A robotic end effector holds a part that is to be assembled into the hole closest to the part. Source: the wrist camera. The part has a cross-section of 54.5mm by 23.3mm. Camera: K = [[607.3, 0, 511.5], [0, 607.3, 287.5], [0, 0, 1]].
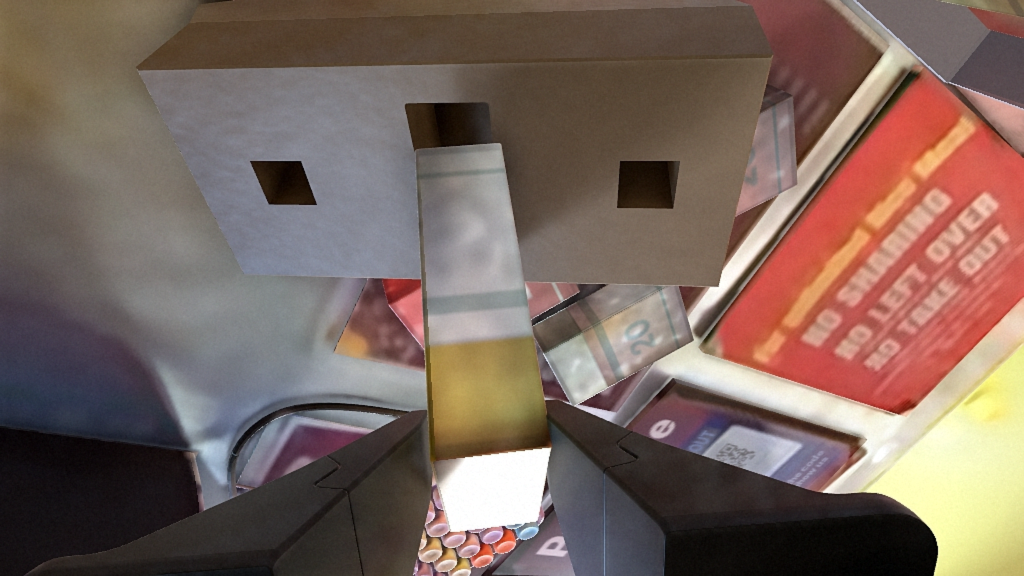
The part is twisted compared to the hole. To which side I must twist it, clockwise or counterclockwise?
Counterclockwise

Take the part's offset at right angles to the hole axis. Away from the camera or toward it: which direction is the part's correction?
Toward the camera.

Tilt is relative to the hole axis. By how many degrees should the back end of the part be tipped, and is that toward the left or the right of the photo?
16°, toward the left.

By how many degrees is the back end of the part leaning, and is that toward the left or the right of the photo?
16°, toward the right.

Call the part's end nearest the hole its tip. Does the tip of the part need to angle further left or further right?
Further right

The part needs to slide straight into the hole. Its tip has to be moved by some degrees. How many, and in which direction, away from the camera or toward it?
6 degrees, away from the camera.

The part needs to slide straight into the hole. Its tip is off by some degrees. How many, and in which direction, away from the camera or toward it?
6 degrees, toward the camera.

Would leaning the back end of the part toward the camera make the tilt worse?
No

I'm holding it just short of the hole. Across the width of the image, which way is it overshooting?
To the right.
